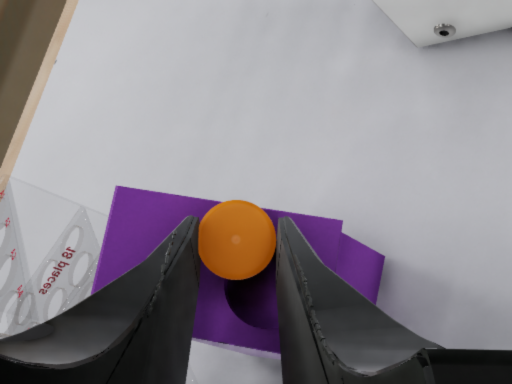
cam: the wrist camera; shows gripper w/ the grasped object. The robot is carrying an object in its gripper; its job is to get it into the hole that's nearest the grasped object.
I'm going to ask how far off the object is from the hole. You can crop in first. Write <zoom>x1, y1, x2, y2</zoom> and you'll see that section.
<zoom>110, 90, 380, 360</zoom>
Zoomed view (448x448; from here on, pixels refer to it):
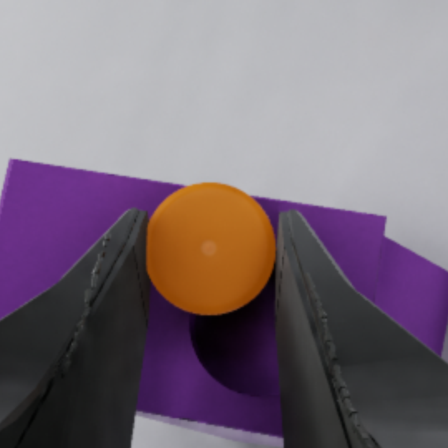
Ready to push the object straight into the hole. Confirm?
Not yet. Tilt the object's tail end 4 deg left and 6 deg up in the image, pivoting on its leading end. Shift the object 7.9 mm right and 11.8 mm down in the image. Then push it straight in.
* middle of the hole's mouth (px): (260, 322)
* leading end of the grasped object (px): (212, 250)
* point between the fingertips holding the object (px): (211, 201)
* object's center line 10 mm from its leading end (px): (209, 247)
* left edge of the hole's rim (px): (189, 323)
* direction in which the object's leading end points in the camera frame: [0.02, 0.12, 0.99]
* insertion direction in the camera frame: [0.08, 0.22, 0.97]
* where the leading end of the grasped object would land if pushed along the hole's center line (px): (213, 252)
